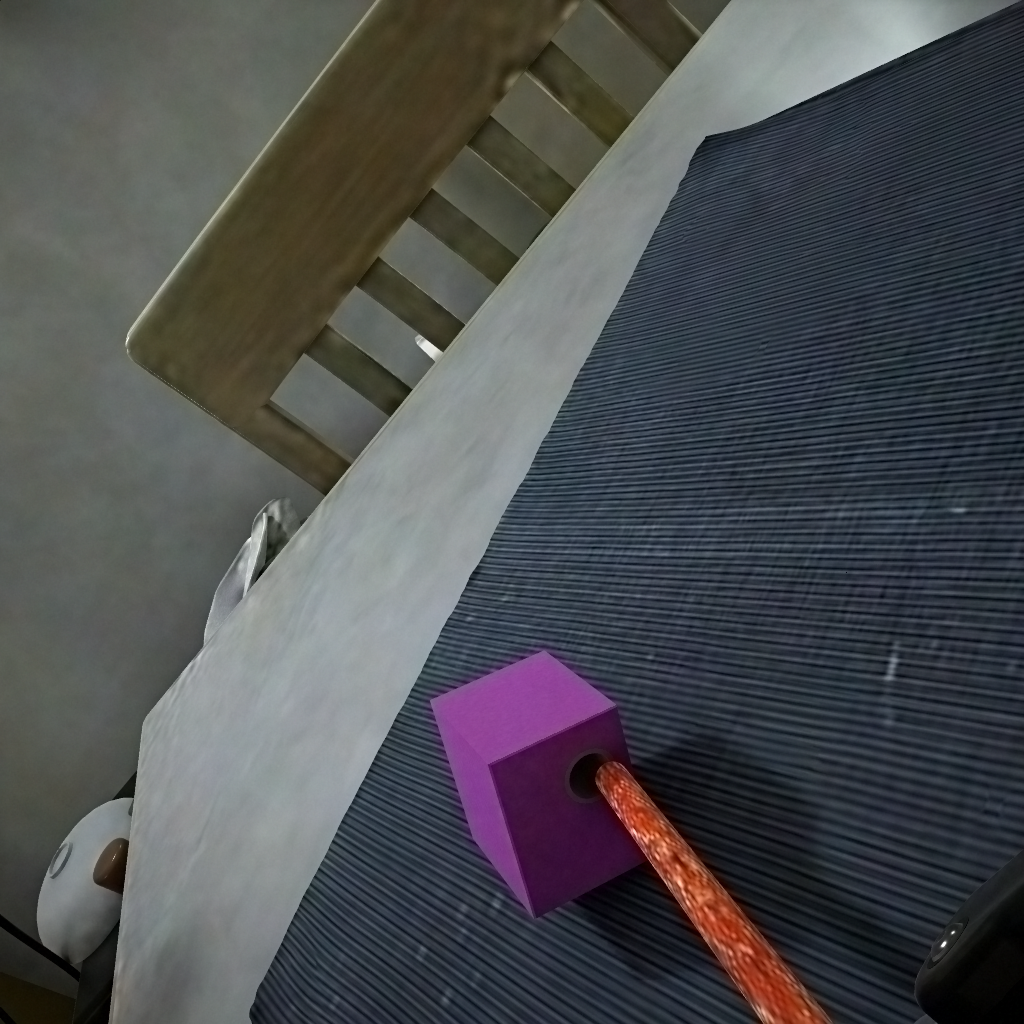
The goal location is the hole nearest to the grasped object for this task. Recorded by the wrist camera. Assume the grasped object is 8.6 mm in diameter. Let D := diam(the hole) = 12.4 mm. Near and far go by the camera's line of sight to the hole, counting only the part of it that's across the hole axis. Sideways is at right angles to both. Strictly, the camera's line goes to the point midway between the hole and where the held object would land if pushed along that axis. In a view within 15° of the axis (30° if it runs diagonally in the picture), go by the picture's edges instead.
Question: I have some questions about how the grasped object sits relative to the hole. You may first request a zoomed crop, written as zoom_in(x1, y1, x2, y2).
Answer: zoom_in(530, 710, 690, 870)
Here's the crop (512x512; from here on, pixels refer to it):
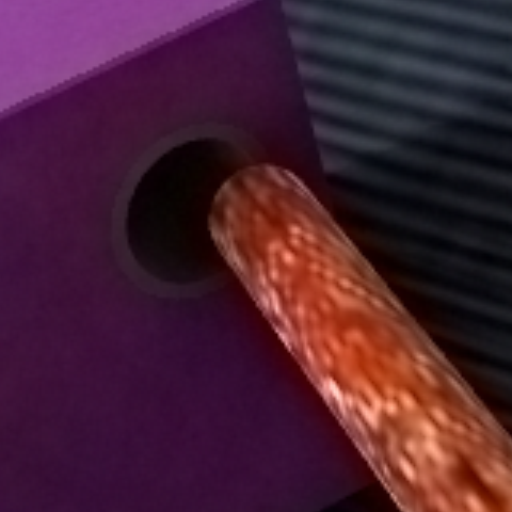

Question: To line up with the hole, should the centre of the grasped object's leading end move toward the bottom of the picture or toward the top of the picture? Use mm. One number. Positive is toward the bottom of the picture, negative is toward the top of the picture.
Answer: 3

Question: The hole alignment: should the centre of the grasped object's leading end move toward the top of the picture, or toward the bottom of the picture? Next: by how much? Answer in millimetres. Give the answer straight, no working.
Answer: down, 3 mm

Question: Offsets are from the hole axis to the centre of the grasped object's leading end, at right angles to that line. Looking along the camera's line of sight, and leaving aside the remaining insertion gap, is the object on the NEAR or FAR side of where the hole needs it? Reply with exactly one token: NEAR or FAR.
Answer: FAR

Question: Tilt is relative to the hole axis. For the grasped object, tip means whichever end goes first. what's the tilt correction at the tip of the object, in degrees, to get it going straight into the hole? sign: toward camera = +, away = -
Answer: +15°

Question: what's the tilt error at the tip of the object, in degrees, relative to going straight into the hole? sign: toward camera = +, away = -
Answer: -15°
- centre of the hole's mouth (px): [195, 211]
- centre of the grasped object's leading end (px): [260, 215]
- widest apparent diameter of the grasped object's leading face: 107 px
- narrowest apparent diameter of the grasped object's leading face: 100 px
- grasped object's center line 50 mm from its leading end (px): [448, 463]
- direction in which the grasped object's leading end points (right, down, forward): [-0.16, -0.09, 0.98]
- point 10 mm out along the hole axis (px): [254, 265]
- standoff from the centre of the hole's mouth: 2 mm
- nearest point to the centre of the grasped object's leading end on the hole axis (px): [205, 220]
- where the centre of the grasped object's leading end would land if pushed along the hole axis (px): [249, 206]
